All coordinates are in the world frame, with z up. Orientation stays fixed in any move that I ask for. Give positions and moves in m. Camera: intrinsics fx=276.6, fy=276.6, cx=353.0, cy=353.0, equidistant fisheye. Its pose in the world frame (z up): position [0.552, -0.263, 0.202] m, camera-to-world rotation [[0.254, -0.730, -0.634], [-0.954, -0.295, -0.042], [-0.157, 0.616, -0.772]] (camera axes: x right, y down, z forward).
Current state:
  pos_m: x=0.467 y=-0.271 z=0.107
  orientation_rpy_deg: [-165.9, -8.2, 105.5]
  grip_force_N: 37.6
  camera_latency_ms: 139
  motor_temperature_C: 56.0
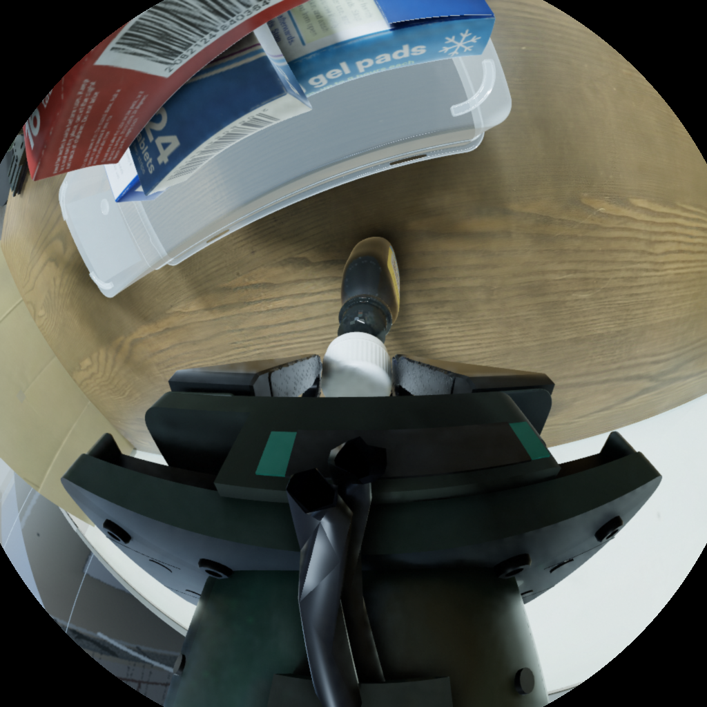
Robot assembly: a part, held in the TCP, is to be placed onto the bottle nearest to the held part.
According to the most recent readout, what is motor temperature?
56.0 C
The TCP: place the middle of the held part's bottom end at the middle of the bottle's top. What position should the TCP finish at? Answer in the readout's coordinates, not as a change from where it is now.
x=0.469 y=-0.270 z=0.094
